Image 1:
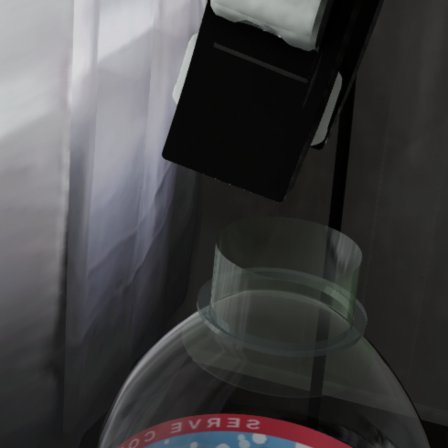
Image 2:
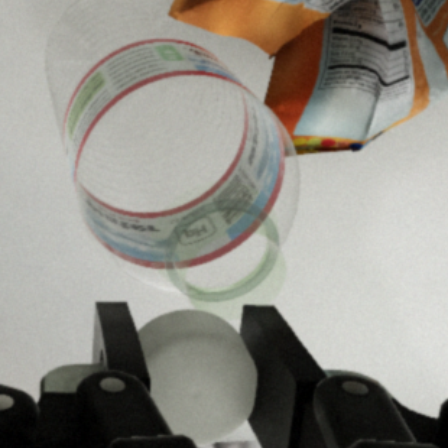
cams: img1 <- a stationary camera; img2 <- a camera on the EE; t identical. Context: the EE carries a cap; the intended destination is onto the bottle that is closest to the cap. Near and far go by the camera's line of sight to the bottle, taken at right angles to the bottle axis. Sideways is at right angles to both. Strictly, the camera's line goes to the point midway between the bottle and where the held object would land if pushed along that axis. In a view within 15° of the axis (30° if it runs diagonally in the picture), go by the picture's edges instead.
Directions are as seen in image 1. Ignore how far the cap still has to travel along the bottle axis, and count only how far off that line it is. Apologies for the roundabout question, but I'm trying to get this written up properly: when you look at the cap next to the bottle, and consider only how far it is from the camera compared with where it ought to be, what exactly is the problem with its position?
It's too far from the camera
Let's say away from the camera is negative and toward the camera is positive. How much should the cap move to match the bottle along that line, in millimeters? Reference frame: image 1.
+17 mm
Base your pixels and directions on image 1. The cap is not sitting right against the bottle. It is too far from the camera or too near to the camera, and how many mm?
Too far from the camera, by 17 mm.
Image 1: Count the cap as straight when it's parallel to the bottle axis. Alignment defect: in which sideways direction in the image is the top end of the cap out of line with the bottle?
Right
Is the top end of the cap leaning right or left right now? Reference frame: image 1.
Right
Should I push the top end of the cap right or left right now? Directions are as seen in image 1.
Left
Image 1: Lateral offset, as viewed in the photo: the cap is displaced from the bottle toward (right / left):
Left
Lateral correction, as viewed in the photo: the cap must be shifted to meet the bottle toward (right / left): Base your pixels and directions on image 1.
Right
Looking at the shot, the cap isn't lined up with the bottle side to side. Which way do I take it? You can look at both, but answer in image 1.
Right
